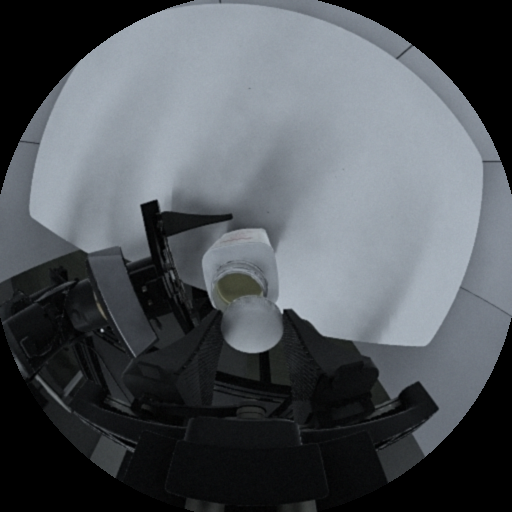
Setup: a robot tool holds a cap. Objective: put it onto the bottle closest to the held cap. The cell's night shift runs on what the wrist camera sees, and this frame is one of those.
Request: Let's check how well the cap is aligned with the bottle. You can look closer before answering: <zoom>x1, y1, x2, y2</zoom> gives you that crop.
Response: <zoom>170, 260, 300, 390</zoom>
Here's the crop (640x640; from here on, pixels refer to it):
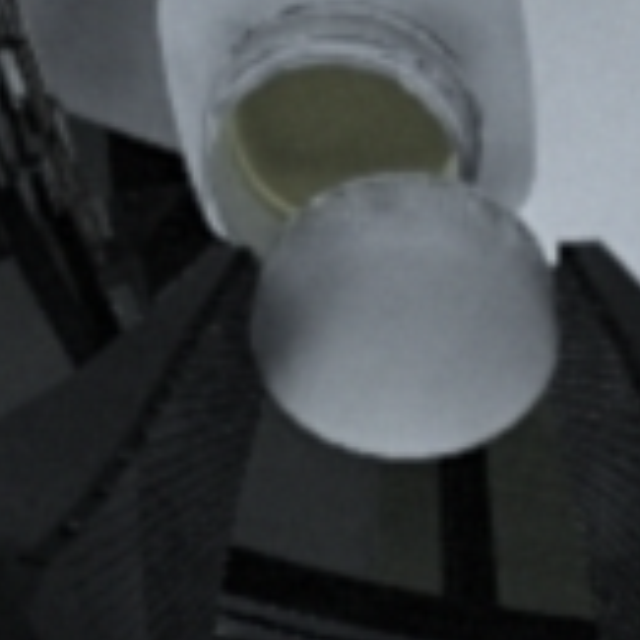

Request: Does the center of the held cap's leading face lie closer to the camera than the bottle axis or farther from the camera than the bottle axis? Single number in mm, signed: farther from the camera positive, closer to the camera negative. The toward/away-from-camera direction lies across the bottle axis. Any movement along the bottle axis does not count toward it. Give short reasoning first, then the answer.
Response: Leading end at [406, 302], bottle at [333, 181]
Gap along the axis ≈ 2.6 mm
Pushed straight on, it lands at [406, 291]
Its miss has a component of 102.0 px farther from the camera
Scale that way ≈ 6.31 px/mm
Offset = 102.0 / 6.31 = 16.2 mm
Answer: 16.2

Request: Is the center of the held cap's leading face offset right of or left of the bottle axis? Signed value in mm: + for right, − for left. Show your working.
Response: Leading end at [406, 302], bottle at [333, 181]
Gap along the axis ≈ 2.6 mm
Pushed straight on, it lands at [406, 291]
Its miss has a component of 83.4 px right
Scale that way ≈ 7.52 px/mm
Offset = 83.4 / 7.52 = 11.1 mm
Answer: 11.1
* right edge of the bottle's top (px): [470, 194]
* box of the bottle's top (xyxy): [200, 54, 470, 293]
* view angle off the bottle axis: 28°
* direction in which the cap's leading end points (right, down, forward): [-0.01, -0.23, 0.97]
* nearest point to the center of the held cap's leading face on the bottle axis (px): [331, 191]
